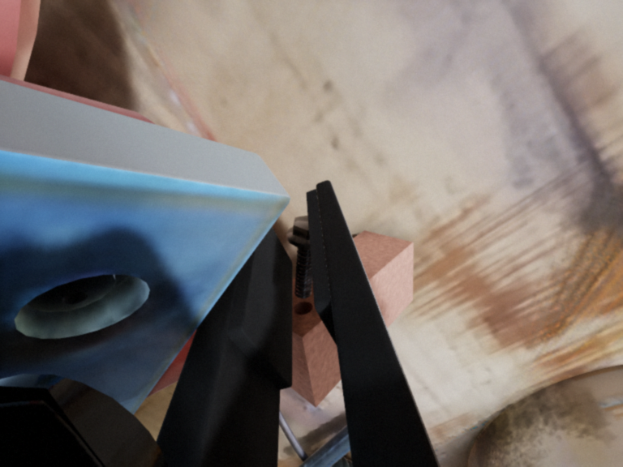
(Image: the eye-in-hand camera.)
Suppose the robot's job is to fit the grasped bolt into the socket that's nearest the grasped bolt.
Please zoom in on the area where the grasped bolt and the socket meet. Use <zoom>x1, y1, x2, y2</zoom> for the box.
<zoom>240, 190, 390, 340</zoom>
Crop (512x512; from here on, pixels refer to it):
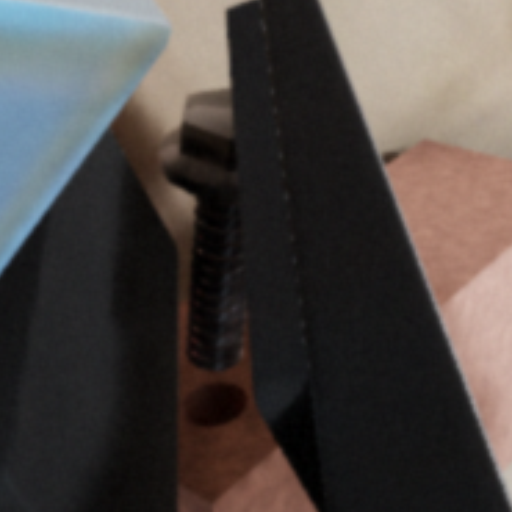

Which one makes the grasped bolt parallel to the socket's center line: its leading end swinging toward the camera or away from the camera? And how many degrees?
toward, 5.7°

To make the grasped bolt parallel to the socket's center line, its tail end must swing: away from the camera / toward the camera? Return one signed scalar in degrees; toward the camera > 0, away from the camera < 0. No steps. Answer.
-5.7

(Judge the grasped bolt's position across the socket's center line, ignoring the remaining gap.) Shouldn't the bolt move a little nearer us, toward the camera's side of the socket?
Yes

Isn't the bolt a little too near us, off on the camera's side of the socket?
No

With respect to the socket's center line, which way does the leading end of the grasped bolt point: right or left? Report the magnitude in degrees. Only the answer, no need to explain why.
left, 11.3°

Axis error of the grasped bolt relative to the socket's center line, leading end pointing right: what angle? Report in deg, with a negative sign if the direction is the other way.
-11.3

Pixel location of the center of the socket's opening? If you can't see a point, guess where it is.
[214, 404]

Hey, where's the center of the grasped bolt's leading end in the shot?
[213, 357]

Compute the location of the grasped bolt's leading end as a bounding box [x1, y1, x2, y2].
[184, 338, 241, 377]

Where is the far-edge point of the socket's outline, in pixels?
[210, 383]

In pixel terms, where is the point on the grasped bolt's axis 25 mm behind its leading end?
[231, 138]

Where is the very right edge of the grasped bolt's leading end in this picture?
[242, 356]

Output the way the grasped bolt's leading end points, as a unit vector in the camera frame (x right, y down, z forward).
[-0.08, 0.87, 0.49]

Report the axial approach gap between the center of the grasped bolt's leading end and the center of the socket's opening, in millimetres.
2.3 mm

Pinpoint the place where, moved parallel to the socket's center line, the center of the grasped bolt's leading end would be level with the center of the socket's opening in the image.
[216, 376]

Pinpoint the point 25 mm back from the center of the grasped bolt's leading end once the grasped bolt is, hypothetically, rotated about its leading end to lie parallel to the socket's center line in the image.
[172, 130]
